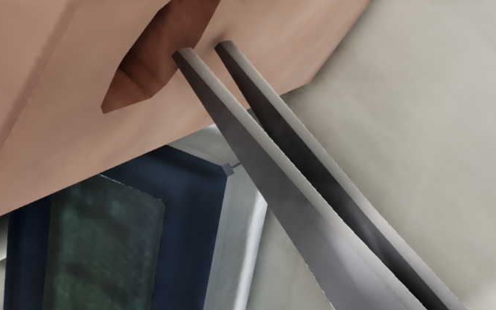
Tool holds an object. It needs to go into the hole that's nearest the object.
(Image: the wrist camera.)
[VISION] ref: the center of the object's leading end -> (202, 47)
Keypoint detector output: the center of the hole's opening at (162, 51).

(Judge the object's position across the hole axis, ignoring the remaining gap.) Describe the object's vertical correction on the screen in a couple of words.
Move it down
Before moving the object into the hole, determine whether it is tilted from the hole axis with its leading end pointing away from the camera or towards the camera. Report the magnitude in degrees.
towards, 1 degree
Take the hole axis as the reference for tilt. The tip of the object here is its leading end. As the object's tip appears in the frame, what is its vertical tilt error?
Tip tilted up
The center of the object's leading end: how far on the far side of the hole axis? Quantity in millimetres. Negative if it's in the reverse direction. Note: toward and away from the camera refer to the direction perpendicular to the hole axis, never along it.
5.1
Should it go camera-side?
Yes.
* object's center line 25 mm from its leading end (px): (390, 301)
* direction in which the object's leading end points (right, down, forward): [-0.59, -0.80, 0.02]
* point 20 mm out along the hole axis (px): (359, 238)
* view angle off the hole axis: 70 degrees
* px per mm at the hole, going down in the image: 13.6
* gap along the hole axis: 0.3 mm
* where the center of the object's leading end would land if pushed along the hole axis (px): (199, 44)
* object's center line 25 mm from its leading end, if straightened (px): (431, 264)
